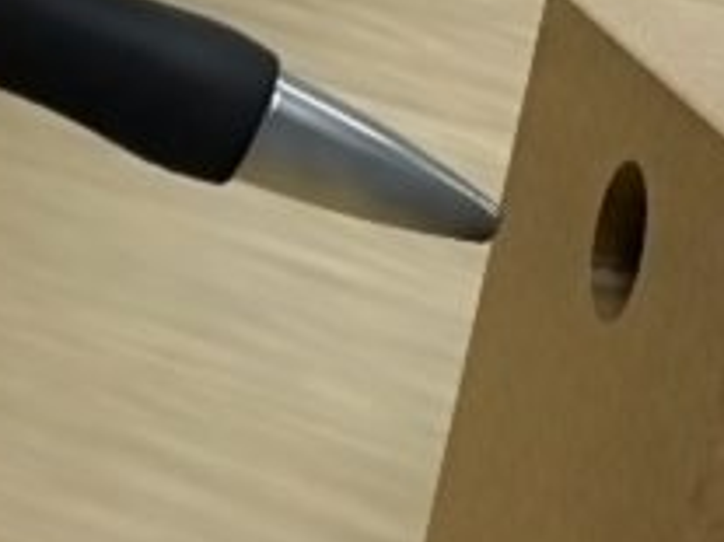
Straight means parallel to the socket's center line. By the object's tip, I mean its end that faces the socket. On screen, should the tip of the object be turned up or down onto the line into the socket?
up

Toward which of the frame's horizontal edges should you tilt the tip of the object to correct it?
Toward the top edge

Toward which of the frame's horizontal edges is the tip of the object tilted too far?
Toward the bottom edge
